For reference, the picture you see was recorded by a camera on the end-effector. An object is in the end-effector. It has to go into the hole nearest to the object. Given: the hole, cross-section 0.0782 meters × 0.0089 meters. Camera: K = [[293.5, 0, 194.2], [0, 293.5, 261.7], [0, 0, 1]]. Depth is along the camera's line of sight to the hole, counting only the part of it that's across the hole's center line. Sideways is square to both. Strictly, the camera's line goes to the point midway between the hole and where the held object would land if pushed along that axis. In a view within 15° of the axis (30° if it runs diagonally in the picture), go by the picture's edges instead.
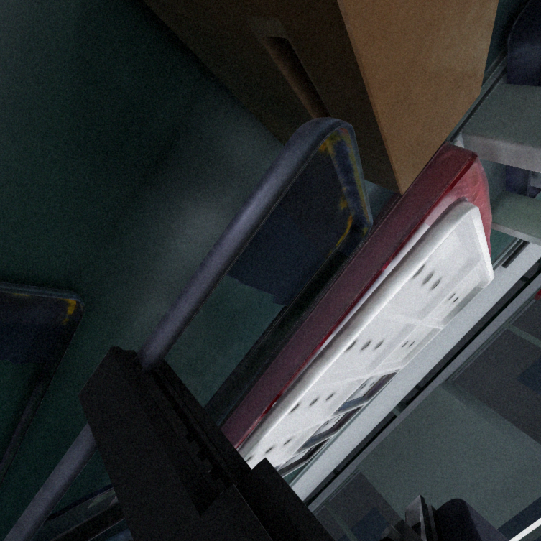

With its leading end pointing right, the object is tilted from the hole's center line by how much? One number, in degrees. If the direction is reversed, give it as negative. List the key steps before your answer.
Leading end at (355, 181)
50 mm back along its center line: (258, 307)
If it were straight, that would be at (266, 307)
The difference has a component of 8.6 px left
At about 2.97 px/mm, that's 8.6 / 2.97 = 2.9 mm
Its tail end leans asin(2.9 / 50) = 3° that way, so its leading end points right
Answer: +3
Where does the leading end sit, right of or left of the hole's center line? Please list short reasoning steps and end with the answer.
Leading end at (355, 181), hole at (323, 121)
Gap along the axis ≈ 11.8 mm
Pushed straight in, it lands at (380, 145)
Its miss has a component of 61.2 px right
Scale that way ≈ 3.31 px/mm
Offset = 61.2 / 3.31 = 18.5 mm
Answer: Right
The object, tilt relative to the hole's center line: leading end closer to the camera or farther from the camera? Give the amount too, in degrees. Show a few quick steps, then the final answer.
Leading end at (355, 181)
50 mm back along its center line: (258, 307)
If it were straight, that would be at (266, 307)
The difference has a component of 5.4 px closer to the camera
At about 0.85 px/mm, that's 5.4 / 0.85 = 6.4 mm
Its tail end leans asin(6.4 / 50) = 7° that way, so its leading end points farther from the camera
Answer: 7° farther
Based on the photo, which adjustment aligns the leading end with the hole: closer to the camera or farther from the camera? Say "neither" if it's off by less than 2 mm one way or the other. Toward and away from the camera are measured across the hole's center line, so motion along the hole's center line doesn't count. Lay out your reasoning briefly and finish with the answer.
Leading end at (355, 181), hole at (323, 121)
Gap along the axis ≈ 11.8 mm
Pushed straight in, it lands at (380, 145)
Its miss has a component of 3.4 px closer to the camera
Scale that way ≈ 1.08 px/mm
Offset = 3.4 / 1.08 = 3.1 mm
Answer: Farther
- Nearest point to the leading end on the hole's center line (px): (302, 155)
